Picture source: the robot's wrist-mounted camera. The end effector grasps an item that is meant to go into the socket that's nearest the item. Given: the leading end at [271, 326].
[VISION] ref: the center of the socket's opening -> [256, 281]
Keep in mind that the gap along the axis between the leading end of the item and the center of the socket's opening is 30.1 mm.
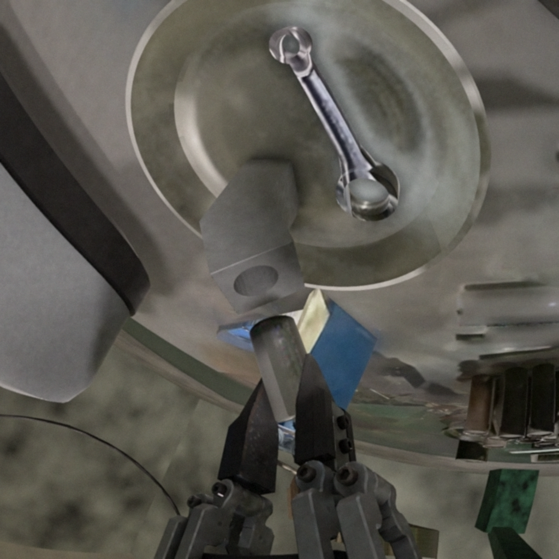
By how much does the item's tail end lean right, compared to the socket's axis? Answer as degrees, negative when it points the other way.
-1
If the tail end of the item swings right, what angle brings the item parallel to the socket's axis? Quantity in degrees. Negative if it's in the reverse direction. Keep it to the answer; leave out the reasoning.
+1
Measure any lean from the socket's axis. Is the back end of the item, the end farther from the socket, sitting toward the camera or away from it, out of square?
Away from it
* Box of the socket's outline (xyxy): [233, 265, 278, 296]
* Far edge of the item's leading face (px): [274, 334]
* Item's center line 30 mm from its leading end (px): [290, 381]
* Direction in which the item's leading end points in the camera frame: [-0.30, -0.79, 0.54]
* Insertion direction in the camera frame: [-0.31, -0.74, 0.59]
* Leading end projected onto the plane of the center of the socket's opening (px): [255, 281]
